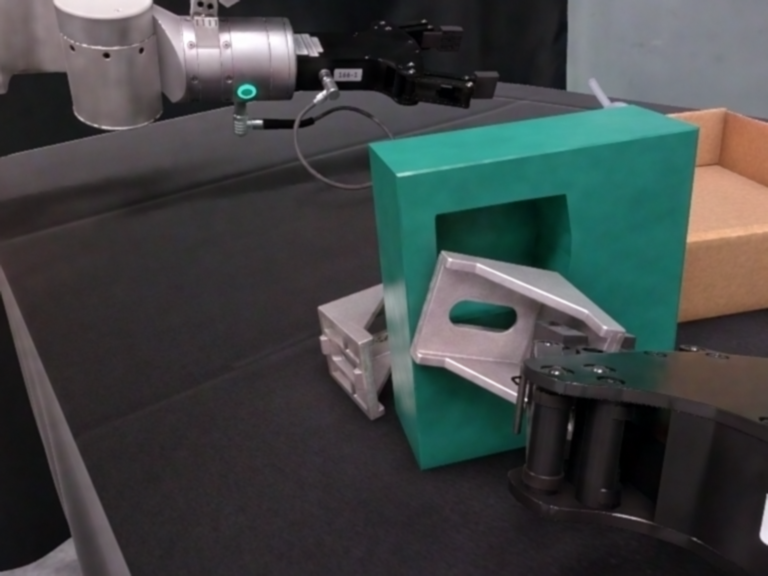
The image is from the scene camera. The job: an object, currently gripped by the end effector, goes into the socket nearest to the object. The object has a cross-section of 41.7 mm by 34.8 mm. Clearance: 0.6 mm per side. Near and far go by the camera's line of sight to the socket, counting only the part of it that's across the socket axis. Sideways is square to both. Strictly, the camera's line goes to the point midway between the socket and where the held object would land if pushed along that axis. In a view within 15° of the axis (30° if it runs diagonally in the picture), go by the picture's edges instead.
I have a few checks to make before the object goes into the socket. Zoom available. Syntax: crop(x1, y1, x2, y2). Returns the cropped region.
crop(260, 130, 690, 560)
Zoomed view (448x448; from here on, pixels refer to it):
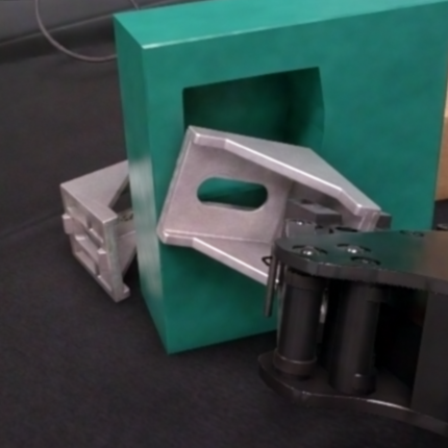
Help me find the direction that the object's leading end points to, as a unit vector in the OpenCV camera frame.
[-0.22, -0.42, 0.88]
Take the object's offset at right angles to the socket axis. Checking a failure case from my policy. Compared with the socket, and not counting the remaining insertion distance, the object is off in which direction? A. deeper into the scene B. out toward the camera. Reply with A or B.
A
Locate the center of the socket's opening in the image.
(255, 134)
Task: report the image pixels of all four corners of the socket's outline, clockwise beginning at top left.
(181, 88), (326, 63), (322, 176), (188, 202)
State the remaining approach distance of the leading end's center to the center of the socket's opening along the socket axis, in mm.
0.5 mm
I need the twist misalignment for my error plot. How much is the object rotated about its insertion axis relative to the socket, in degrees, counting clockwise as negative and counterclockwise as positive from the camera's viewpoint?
-20°
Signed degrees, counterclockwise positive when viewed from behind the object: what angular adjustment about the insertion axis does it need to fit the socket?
+20
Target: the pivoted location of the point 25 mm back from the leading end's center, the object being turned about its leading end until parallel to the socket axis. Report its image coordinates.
(265, 227)
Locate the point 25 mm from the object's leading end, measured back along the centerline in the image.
(265, 228)
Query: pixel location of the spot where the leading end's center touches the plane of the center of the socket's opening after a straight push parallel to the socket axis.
(231, 185)
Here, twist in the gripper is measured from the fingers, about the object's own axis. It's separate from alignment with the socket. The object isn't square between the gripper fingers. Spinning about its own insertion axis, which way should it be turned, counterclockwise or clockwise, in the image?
counterclockwise
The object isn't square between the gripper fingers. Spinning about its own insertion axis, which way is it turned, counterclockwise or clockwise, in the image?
clockwise
